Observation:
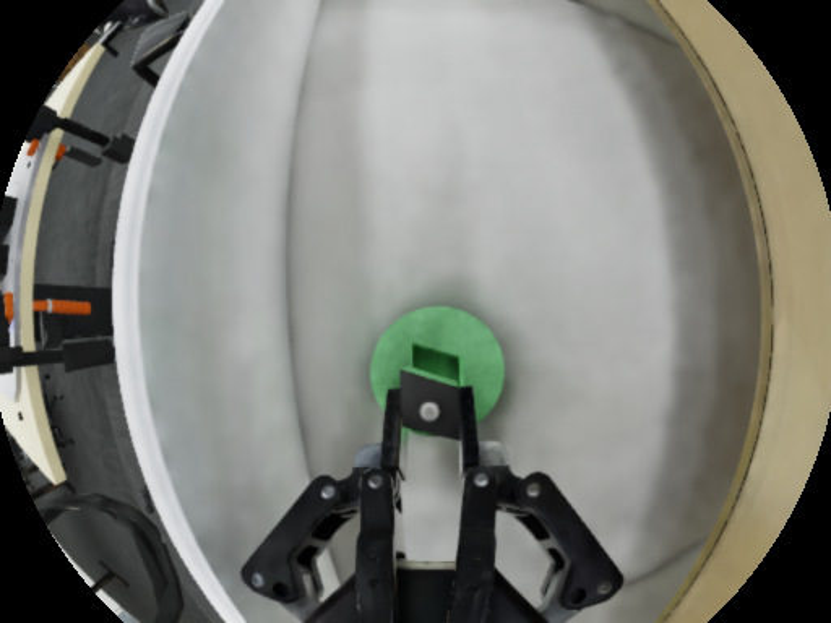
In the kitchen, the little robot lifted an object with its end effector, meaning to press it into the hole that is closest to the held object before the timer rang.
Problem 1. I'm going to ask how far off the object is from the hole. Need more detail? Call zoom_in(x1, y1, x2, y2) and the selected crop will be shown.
zoom_in(340, 320, 510, 490)
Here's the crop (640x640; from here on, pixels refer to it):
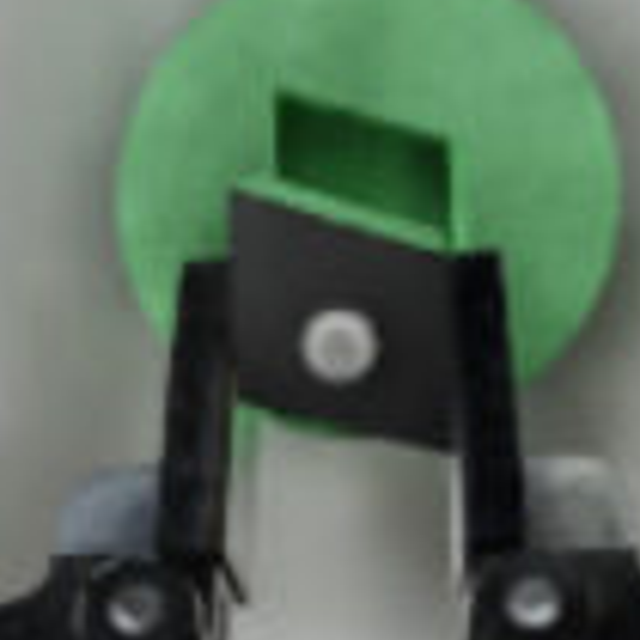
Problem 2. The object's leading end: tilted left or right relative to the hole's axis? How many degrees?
right, 4°
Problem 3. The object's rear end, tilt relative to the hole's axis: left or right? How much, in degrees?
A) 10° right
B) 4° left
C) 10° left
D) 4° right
B
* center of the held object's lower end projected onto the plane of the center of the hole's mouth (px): (351, 269)
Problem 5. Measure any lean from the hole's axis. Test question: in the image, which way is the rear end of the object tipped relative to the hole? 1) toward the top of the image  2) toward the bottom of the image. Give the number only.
1
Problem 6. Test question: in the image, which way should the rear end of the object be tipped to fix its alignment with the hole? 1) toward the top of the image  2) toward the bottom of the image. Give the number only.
2
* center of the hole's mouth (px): (371, 208)
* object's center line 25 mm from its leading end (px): (344, 326)
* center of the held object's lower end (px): (353, 289)
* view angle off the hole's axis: 13°
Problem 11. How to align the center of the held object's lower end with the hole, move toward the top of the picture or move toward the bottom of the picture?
up
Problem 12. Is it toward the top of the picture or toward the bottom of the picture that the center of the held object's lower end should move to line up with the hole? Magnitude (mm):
up, 9.0 mm
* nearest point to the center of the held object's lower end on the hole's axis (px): (375, 224)
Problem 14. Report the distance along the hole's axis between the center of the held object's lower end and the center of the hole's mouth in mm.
Hard to tell from nearly end-on: probably 0 to 12 mm. A look from the side would settle it.
